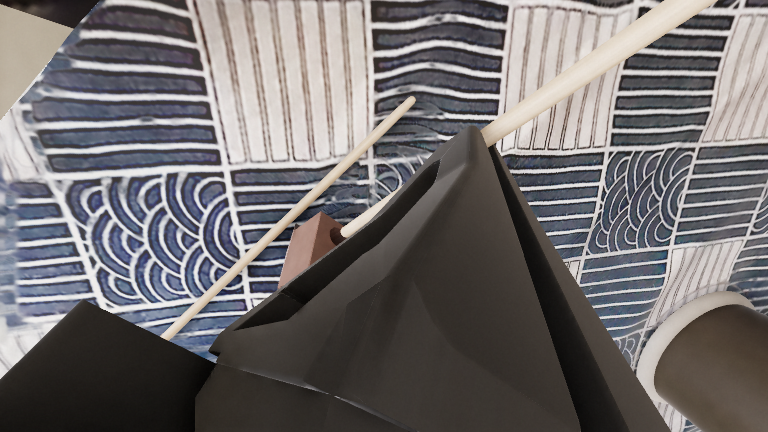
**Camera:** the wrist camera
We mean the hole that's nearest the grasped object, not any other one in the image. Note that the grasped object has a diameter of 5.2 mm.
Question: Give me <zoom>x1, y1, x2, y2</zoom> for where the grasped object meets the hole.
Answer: <zoom>280, 190, 380, 290</zoom>
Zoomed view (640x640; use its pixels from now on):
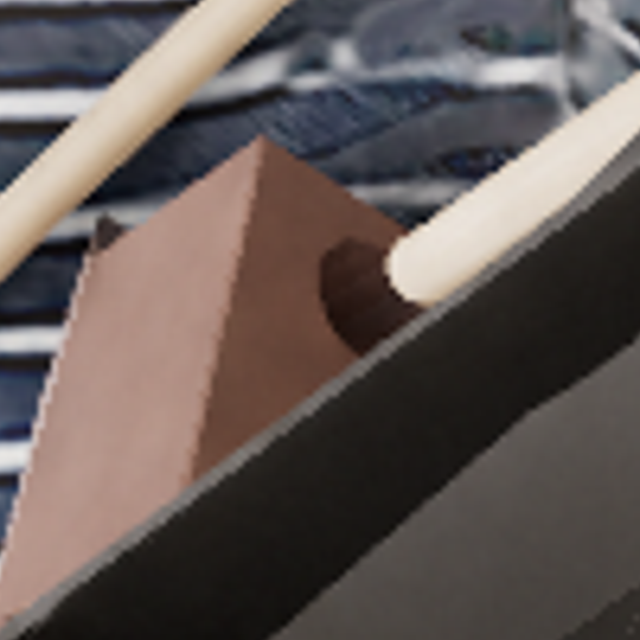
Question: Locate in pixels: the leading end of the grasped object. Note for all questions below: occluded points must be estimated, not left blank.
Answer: x=417, y=272
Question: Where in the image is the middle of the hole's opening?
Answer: x=372, y=302
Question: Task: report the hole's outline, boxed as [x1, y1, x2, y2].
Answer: [317, 239, 425, 367]
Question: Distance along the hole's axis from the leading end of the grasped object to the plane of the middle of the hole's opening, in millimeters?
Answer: 8.3 mm
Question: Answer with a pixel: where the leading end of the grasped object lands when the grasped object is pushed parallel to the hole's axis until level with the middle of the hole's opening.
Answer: x=343, y=319
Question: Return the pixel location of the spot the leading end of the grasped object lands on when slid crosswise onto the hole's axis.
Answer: x=445, y=257
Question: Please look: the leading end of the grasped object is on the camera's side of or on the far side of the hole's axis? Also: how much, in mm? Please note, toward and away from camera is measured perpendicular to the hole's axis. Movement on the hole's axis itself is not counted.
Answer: 3.9 mm to the camera's side
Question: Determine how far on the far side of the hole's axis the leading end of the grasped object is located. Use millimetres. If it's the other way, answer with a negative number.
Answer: -3.9
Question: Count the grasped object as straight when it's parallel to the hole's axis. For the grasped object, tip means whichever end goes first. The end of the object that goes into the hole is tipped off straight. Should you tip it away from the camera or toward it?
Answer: toward
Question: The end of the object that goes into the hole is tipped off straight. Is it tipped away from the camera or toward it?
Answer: away
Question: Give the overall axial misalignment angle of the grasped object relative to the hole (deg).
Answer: 16
